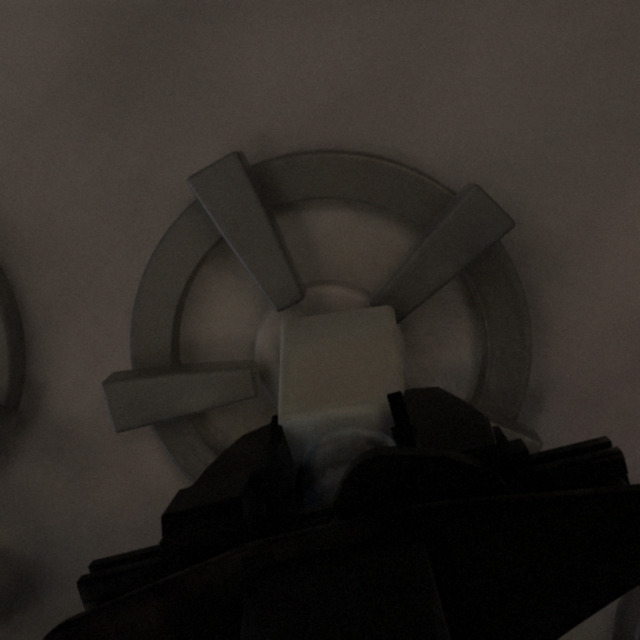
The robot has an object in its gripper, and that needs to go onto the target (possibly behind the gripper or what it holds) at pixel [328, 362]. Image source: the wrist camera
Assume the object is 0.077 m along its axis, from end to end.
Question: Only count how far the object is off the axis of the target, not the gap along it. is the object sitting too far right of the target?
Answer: yes
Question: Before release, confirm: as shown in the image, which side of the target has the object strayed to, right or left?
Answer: Right
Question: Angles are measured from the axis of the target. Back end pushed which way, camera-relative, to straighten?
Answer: Toward the camera.
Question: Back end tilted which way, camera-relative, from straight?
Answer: Away from the camera.
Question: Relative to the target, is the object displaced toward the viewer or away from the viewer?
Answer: Toward the viewer
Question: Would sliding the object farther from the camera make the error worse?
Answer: No
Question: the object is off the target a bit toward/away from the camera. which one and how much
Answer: toward, 4 mm
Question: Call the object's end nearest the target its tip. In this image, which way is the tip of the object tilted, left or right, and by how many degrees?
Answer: Left, 2.3 degrees
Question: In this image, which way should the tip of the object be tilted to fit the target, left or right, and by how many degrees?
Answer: Right, 2.3 degrees
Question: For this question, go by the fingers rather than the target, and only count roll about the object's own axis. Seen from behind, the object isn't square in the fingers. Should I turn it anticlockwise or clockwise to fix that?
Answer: anticlockwise
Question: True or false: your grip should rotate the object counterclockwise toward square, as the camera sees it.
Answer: True
